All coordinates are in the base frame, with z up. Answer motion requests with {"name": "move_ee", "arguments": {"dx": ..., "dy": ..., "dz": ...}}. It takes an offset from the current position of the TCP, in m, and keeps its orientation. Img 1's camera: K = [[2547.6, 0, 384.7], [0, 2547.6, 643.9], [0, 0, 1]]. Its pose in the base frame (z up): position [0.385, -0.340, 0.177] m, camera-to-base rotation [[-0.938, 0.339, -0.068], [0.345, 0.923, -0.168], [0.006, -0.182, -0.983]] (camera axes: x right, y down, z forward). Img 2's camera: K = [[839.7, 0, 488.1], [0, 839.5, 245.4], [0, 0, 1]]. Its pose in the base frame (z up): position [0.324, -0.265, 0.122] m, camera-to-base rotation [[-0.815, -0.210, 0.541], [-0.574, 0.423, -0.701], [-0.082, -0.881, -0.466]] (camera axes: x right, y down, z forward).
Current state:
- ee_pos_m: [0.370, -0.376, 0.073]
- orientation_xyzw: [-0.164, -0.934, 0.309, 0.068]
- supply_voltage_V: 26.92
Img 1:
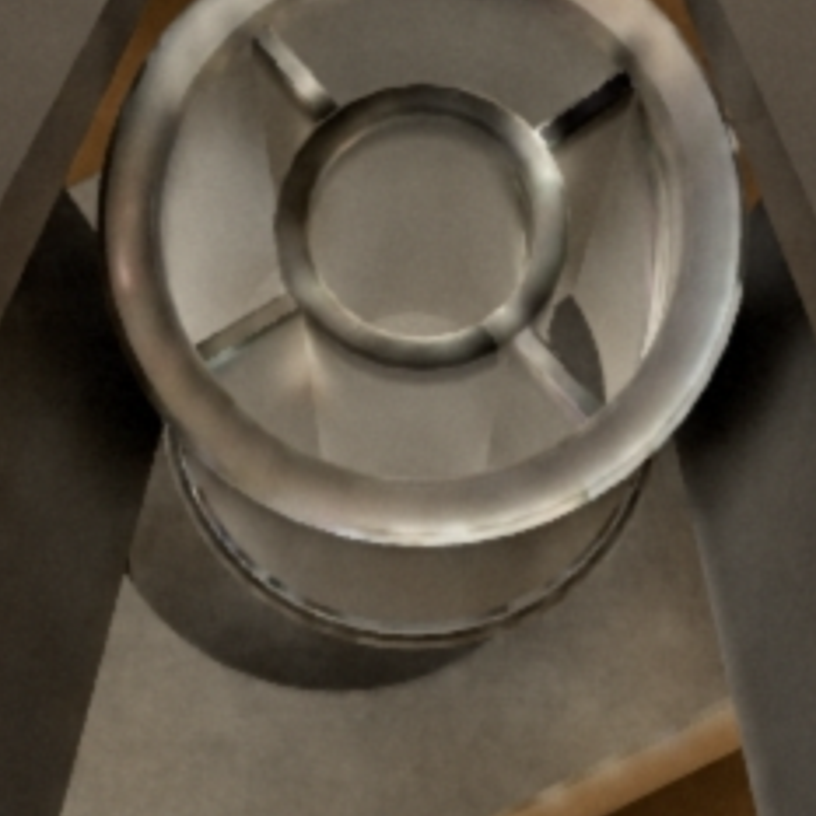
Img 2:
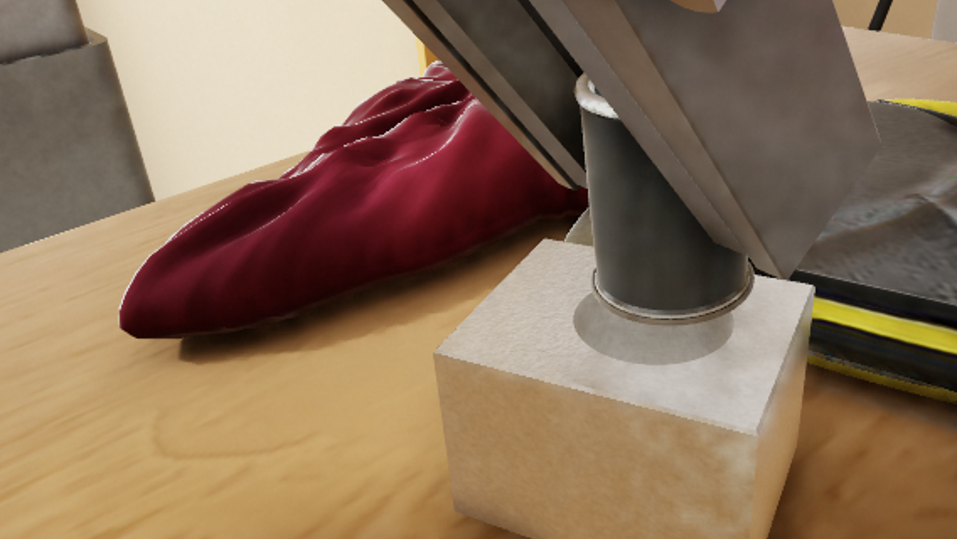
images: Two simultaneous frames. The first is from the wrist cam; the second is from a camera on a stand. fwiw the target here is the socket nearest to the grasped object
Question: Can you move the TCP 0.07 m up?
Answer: {"name": "move_ee", "arguments": {"dx": 0.000, "dy": 0.000, "dz": 0.070}}
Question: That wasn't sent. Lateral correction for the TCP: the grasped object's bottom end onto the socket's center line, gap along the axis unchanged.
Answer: {"name": "move_ee", "arguments": {"dx": 0.004, "dy": -0.001, "dz": 0.000}}
